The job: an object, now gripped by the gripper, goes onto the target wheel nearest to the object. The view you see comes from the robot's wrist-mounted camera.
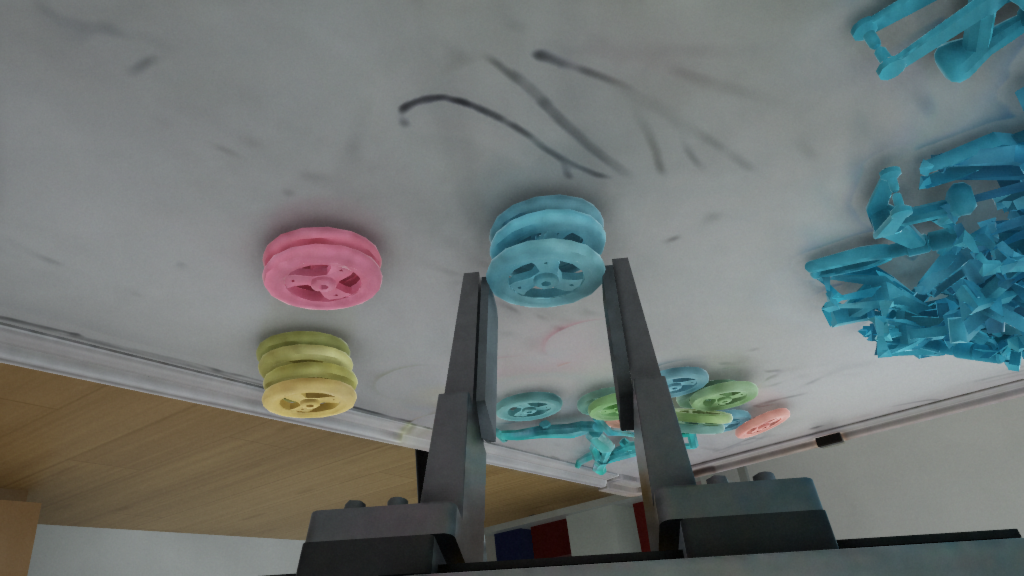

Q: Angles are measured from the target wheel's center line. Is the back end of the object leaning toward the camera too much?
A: Yes
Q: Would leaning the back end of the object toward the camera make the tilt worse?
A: Yes
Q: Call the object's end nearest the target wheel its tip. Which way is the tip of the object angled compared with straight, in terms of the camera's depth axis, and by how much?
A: Away from the camera, 2°
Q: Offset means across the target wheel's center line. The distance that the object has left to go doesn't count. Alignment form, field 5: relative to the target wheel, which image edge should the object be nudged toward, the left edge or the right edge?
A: Right edge
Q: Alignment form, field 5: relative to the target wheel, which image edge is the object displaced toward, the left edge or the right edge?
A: Left edge
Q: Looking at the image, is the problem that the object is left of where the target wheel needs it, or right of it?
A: It's left of it.
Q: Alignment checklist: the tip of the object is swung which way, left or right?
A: right
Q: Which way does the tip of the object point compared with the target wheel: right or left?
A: Right
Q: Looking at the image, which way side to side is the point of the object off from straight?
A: Right
